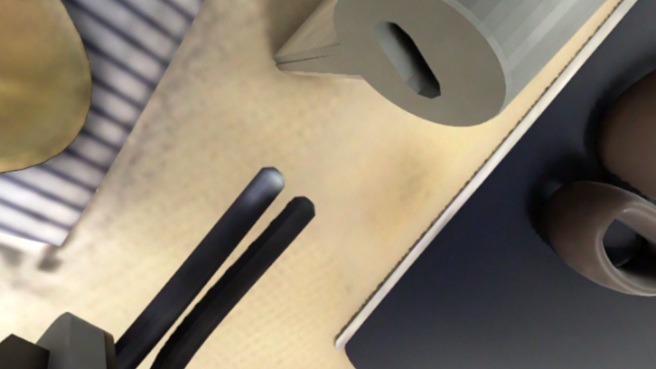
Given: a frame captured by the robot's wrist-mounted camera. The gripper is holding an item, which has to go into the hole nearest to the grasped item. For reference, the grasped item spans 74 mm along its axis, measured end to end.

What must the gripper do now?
Swing the item's rear end 4 degrees farther from the camera, pivoting on its leading end. Shift the item 2 mm closer to the camera. Then slide it straight in.
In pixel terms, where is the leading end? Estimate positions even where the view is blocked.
[295, 186]
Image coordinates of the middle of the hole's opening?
[407, 61]
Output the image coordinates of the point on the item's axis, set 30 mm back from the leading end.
[161, 337]
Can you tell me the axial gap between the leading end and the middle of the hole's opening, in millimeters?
23 mm
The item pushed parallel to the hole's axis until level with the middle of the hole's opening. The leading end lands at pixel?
[402, 68]
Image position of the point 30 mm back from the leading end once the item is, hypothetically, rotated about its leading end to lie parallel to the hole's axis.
[162, 331]
